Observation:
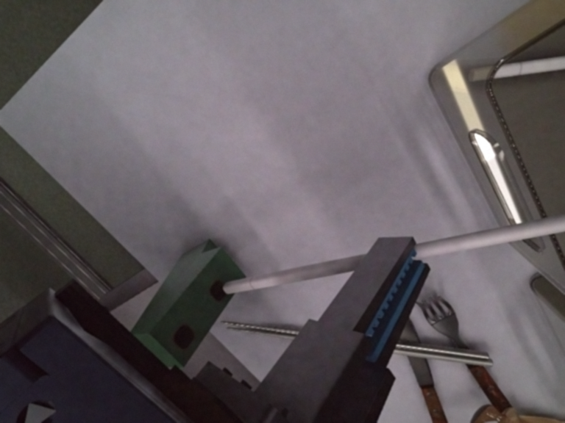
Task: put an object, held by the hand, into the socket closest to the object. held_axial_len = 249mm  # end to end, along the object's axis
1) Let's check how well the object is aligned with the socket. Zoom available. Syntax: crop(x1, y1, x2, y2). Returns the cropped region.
crop(170, 230, 270, 330)
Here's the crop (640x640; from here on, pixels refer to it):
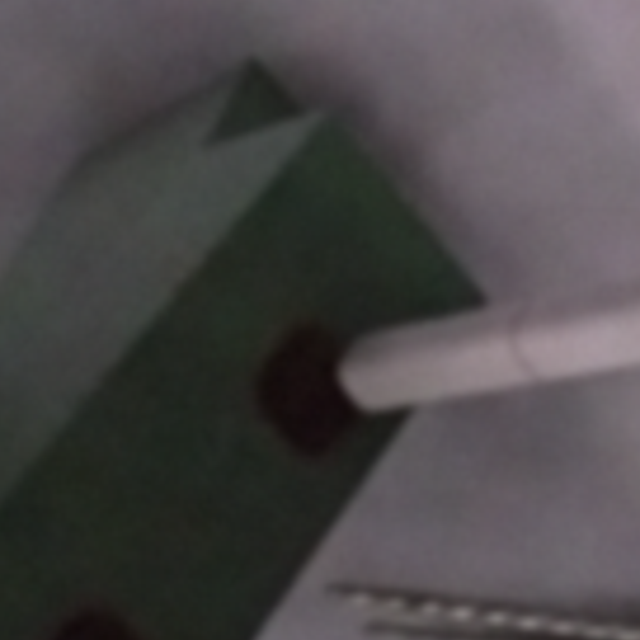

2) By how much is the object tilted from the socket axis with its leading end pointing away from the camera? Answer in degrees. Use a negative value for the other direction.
-2

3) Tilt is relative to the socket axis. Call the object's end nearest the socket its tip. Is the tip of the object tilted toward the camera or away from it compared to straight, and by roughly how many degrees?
Toward the camera, 2°

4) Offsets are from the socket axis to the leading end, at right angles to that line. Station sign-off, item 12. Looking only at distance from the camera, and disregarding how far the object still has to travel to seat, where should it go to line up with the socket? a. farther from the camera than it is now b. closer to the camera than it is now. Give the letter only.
b
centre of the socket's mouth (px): x=311, y=389
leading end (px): x=364, y=373
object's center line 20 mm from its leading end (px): x=495, y=348
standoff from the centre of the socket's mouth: 3.8 mm
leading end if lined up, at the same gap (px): x=333, y=385
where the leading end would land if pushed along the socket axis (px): x=342, y=377
